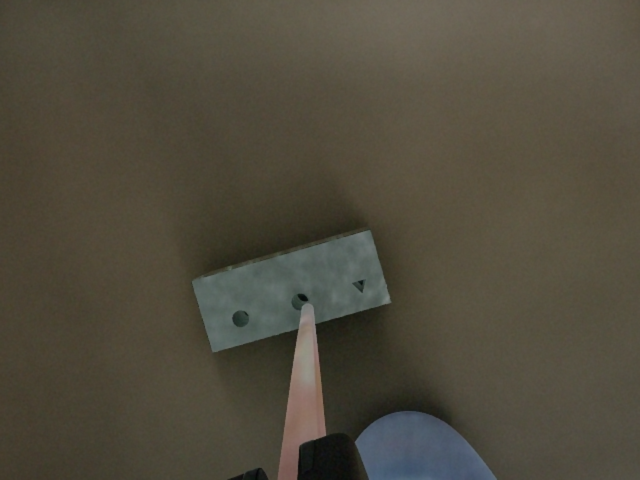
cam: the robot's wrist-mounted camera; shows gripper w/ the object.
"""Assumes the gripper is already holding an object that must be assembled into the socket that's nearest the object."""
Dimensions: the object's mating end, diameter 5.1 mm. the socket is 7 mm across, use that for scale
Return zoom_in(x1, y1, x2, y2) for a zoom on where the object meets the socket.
zoom_in(260, 250, 360, 350)
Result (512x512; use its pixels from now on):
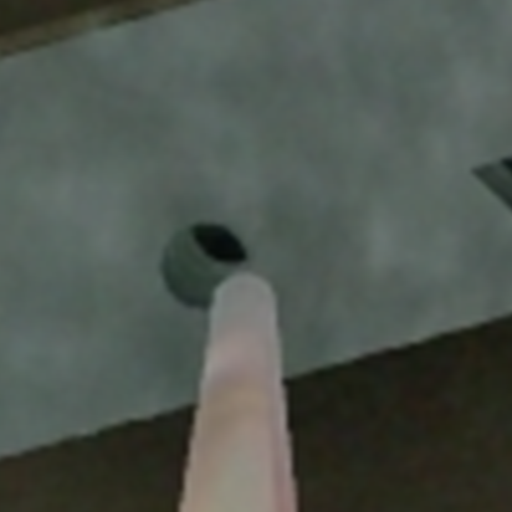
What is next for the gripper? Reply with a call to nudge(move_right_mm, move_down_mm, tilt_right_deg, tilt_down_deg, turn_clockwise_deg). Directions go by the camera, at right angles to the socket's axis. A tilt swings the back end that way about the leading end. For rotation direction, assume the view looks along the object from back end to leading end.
nudge(-3.8, -1.6, -4, 1, 0)
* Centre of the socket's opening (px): (204, 266)
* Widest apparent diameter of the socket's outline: 88 px
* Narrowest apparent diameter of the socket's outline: 85 px
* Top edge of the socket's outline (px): (204, 222)
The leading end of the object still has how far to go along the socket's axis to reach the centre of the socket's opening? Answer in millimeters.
Unclear from nearly end-on: probably 0 to 26 mm. A look from the side would settle it.
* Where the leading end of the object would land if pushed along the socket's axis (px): (251, 286)
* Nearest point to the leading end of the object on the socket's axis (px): (196, 279)
